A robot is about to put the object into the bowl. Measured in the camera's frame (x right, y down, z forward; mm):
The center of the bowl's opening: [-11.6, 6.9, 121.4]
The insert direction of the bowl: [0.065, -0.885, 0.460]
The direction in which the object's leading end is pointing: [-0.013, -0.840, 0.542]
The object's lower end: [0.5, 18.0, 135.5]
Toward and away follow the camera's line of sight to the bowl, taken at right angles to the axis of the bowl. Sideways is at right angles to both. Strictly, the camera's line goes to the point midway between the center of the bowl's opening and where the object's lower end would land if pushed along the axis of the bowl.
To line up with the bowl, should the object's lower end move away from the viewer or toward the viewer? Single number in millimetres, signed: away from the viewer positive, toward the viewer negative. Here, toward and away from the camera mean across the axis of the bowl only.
-16.7
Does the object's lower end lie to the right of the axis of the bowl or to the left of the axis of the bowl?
Right
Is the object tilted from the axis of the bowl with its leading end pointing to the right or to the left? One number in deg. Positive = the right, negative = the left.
-4
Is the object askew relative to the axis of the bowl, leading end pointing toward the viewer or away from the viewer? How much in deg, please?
Away, 6 degrees
